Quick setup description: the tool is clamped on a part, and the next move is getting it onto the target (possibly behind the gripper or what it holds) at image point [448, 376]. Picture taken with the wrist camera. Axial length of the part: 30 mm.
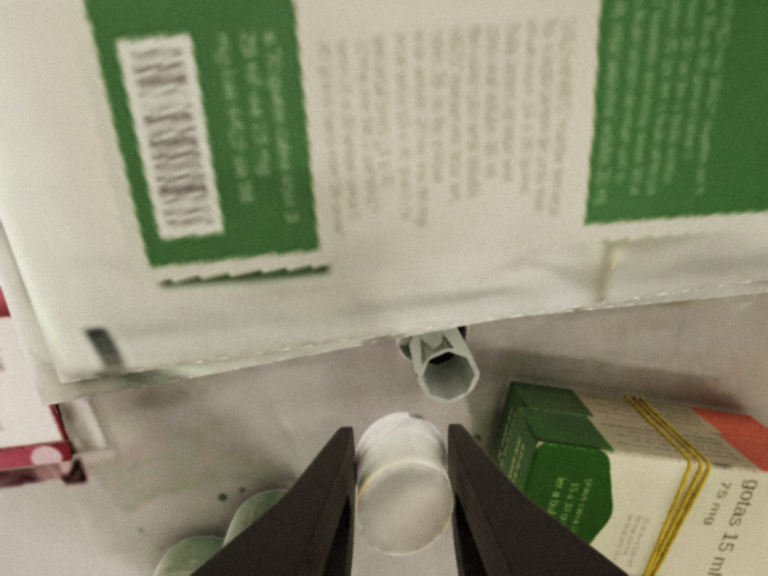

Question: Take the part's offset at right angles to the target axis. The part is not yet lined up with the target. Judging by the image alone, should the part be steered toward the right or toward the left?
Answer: Toward the right
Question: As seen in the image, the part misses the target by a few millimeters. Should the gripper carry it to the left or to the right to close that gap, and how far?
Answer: To the right, 17 mm
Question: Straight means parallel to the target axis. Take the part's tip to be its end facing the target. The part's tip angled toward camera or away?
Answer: away
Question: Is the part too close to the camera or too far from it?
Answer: Too far
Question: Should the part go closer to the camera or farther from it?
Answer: Closer
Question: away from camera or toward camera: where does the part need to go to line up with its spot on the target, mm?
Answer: toward camera, 8 mm
